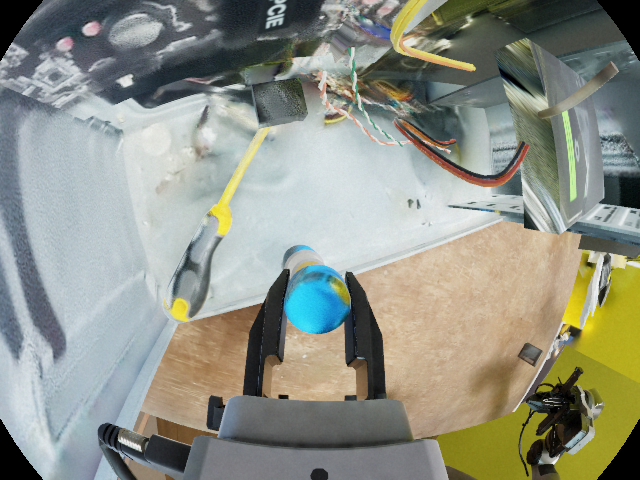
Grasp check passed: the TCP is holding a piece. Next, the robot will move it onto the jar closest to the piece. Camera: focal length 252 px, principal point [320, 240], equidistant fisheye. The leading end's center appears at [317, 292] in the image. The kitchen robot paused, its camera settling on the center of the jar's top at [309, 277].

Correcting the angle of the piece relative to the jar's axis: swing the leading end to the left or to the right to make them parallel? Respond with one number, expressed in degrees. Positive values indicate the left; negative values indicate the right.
14
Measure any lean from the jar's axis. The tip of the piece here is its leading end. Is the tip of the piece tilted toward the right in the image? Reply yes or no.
yes
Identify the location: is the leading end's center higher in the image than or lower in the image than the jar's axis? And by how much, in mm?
3 mm higher
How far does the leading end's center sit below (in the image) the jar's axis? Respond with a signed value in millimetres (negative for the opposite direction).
-3
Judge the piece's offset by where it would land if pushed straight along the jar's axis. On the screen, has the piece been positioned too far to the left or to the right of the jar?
It has been positioned too far to the left.
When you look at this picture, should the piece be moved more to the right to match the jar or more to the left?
right
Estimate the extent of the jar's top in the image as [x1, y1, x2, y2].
[290, 258, 328, 294]
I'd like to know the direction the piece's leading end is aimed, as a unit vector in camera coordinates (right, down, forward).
[-0.03, -0.17, 0.98]
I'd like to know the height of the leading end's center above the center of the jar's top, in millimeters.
36
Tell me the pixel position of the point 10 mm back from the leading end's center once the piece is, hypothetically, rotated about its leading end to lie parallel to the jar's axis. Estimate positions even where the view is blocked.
[321, 299]
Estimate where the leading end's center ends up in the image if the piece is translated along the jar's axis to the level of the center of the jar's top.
[303, 273]
